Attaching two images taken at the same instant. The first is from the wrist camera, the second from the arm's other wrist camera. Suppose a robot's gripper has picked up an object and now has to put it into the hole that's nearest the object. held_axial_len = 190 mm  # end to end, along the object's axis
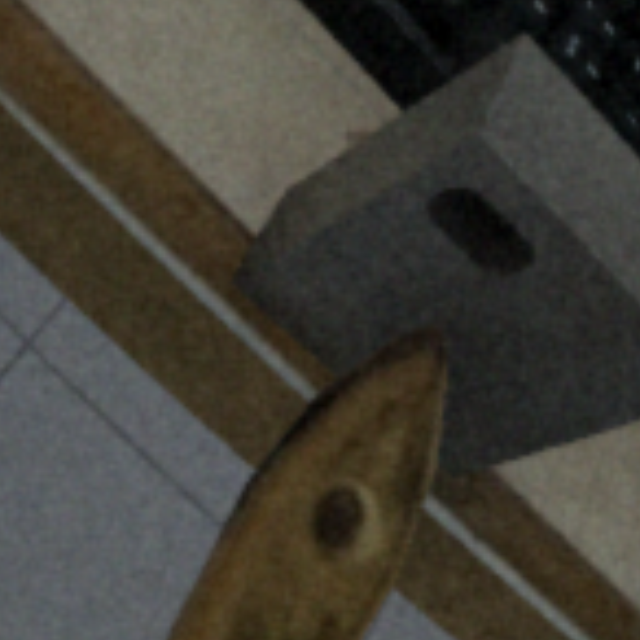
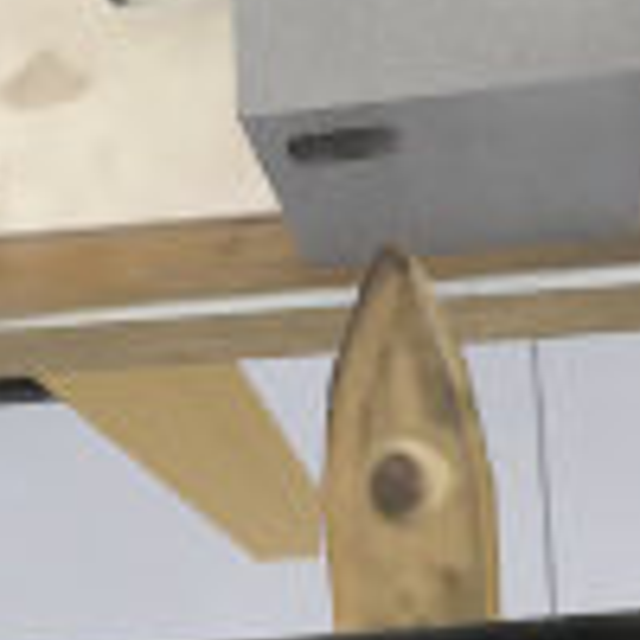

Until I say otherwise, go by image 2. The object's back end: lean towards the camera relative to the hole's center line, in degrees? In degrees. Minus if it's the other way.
-4
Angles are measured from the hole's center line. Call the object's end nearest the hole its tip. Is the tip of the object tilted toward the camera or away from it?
toward
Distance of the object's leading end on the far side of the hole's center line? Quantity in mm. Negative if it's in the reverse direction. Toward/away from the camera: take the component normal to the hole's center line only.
+8.9
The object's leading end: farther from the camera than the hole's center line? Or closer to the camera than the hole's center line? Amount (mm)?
8.9 mm farther
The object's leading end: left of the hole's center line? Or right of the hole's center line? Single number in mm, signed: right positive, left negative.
+5.1
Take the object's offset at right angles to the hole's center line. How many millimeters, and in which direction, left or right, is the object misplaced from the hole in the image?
5.1 mm, right
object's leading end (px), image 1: (430, 332)
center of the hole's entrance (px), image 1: (480, 232)
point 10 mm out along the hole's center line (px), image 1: (459, 282)
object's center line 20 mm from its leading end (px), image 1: (373, 444)
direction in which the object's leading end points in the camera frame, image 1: [0.42, -0.66, 0.62]
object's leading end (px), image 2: (390, 244)
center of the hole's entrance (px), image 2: (346, 145)
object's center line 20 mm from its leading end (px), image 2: (401, 386)
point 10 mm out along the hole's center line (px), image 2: (350, 212)
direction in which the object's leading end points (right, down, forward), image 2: [-0.07, -0.92, 0.38]
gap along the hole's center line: 11.7 mm
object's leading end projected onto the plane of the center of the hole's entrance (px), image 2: (384, 169)
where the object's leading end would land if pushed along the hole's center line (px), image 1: (455, 274)
